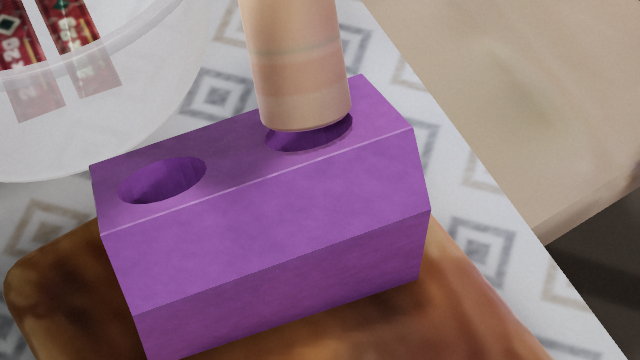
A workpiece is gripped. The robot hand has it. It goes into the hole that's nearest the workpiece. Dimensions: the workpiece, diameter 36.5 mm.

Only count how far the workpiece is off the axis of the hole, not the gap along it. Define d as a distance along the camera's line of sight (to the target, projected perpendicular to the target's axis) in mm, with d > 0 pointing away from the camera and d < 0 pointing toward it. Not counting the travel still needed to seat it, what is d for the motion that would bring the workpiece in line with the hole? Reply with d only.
8.0
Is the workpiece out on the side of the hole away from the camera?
No
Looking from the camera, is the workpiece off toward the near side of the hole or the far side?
Near side
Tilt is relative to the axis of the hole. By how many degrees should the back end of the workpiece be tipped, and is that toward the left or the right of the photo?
5°, toward the left.
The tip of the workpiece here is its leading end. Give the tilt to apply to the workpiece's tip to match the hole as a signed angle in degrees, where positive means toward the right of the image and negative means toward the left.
+5°
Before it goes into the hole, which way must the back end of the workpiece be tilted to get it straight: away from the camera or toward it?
The back end must be tilted 7° toward the camera.
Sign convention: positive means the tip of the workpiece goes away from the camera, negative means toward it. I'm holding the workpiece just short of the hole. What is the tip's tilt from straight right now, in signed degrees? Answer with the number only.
-7
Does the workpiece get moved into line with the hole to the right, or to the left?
left
